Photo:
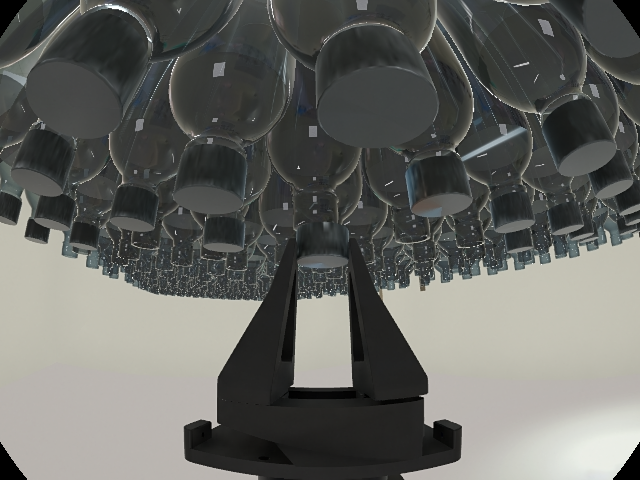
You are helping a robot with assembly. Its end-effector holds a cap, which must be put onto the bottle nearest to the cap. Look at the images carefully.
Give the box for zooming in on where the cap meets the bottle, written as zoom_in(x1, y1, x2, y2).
zoom_in(250, 180, 370, 300)
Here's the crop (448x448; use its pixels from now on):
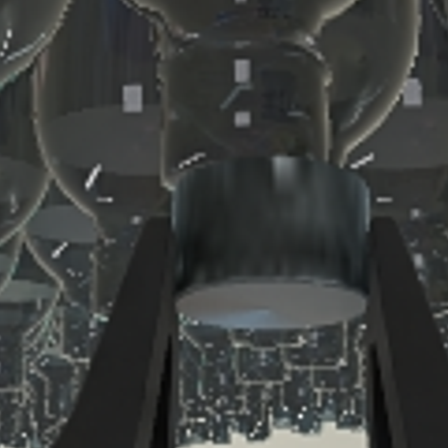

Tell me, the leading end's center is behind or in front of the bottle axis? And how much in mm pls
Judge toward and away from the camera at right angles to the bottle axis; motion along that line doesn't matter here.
In front, 1.6 mm

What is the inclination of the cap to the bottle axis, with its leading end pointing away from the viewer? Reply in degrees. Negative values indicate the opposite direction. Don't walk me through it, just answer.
4

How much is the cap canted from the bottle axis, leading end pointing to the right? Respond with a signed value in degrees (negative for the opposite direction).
1
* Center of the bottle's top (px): (245, 182)
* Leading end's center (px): (270, 194)
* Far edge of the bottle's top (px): (246, 205)
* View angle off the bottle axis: 73°
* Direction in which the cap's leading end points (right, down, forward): [0.00, -0.94, 0.33]
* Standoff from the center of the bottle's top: 2.4 mm
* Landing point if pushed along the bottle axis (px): (270, 178)
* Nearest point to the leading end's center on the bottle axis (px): (245, 197)
